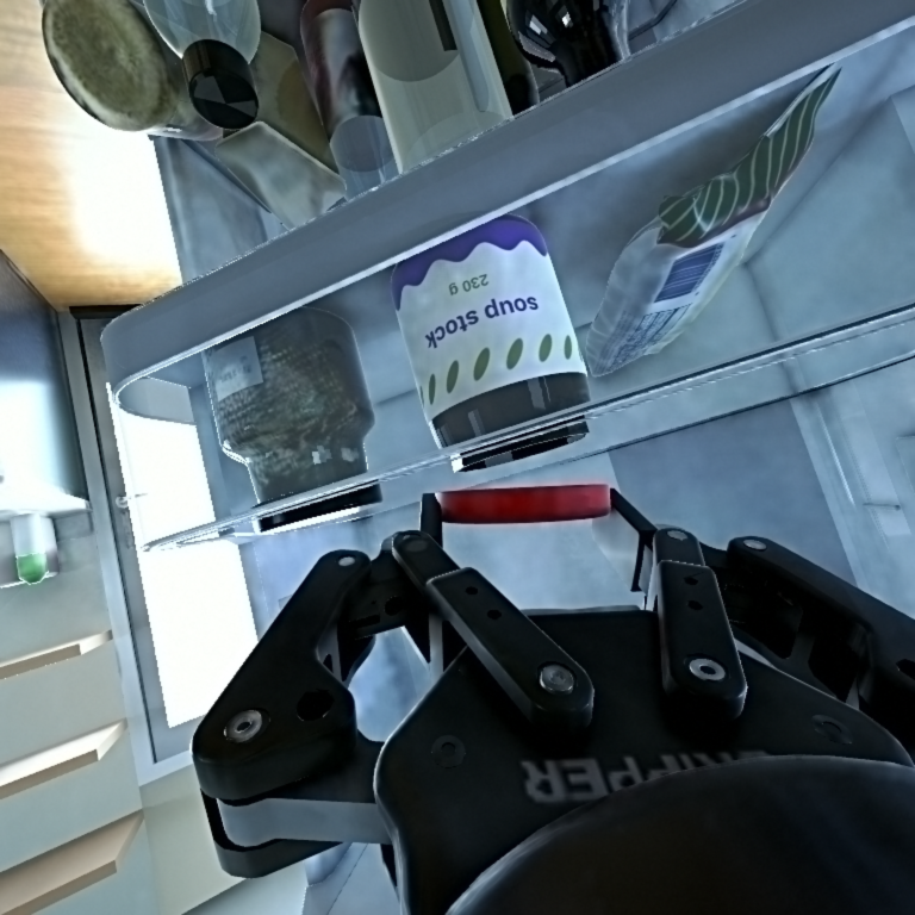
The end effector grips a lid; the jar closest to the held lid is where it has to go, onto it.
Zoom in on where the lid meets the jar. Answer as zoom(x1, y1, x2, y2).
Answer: zoom(370, 270, 670, 570)
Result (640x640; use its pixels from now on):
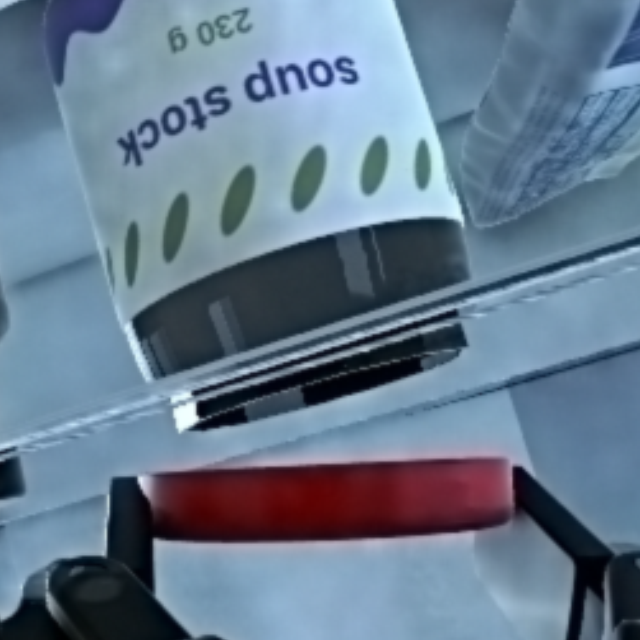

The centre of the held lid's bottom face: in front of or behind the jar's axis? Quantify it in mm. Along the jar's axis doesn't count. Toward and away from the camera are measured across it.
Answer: Hard to tell from this view: probably between 26.0 mm in front and 1.0 mm behind. A closer look or another angle would help.

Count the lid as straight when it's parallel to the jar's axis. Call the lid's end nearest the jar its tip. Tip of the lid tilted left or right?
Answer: Right

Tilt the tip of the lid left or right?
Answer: Left

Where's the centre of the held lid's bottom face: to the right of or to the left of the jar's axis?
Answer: Left

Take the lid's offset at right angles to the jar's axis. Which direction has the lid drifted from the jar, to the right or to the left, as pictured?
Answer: It has drifted to the left.

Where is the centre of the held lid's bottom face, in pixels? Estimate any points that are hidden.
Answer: (319, 465)

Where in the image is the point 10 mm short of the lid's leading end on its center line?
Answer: (322, 522)

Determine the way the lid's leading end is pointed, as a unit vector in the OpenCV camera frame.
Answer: [-0.05, -1.00, 0.08]

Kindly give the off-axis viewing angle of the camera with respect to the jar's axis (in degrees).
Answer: 85.7 degrees

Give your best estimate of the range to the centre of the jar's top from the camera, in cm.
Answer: 18.0 cm

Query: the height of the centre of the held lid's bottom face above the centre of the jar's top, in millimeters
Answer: 13.1 mm

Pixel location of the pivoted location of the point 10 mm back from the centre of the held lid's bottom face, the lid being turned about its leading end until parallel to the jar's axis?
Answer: (334, 520)

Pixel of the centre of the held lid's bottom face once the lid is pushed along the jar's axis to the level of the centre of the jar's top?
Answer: (299, 393)
